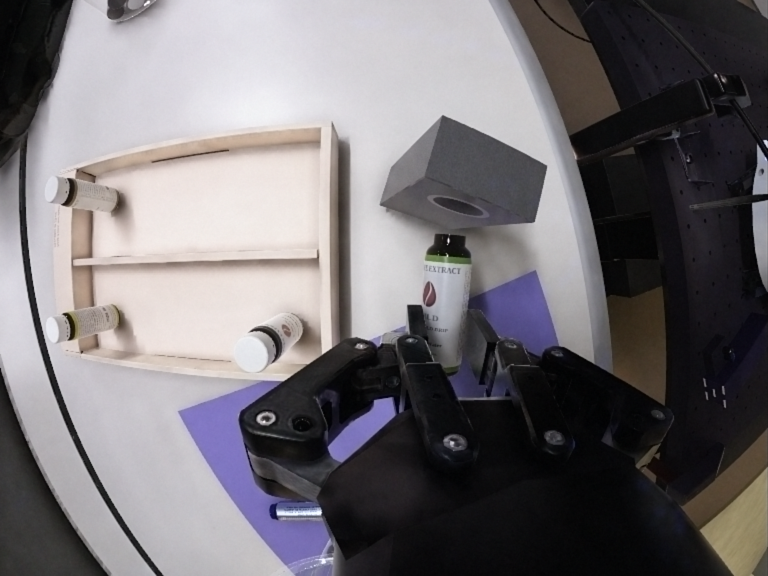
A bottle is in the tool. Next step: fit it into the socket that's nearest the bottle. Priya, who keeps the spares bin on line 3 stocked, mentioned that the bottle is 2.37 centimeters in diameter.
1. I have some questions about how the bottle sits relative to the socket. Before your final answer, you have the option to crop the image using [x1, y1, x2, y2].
[340, 150, 560, 370]
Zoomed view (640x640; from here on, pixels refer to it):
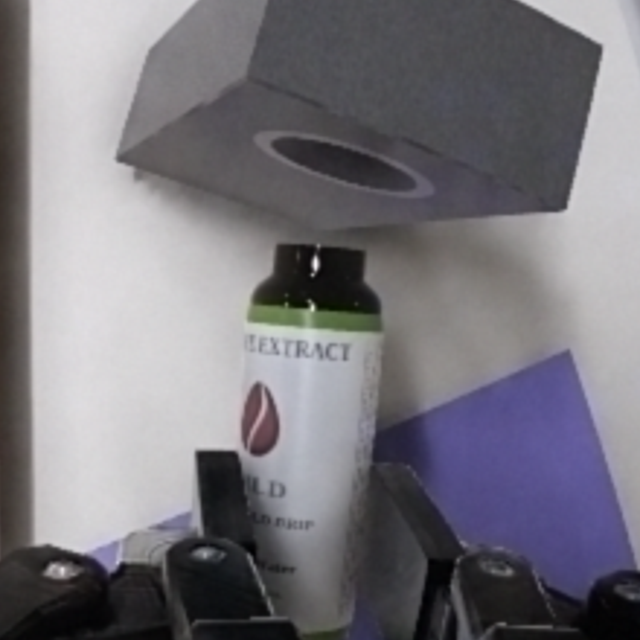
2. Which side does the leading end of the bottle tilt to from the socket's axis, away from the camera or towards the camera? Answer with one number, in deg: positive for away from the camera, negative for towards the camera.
-5
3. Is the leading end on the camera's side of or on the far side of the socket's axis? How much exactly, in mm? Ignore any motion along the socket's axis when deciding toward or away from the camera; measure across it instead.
Unclear from this view: probably between 5.0 mm to the camera's side and 5.0 mm to the far side. A closer look or another angle would help.
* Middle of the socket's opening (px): [343, 165]
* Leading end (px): [320, 248]
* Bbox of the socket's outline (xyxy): [271, 137, 417, 191]
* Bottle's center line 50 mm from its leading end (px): [295, 535]
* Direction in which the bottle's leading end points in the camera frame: [0.07, -0.99, -0.12]
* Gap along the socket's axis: 15.0 mm
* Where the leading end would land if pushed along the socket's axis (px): [344, 165]
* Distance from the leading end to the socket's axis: 0.1 mm
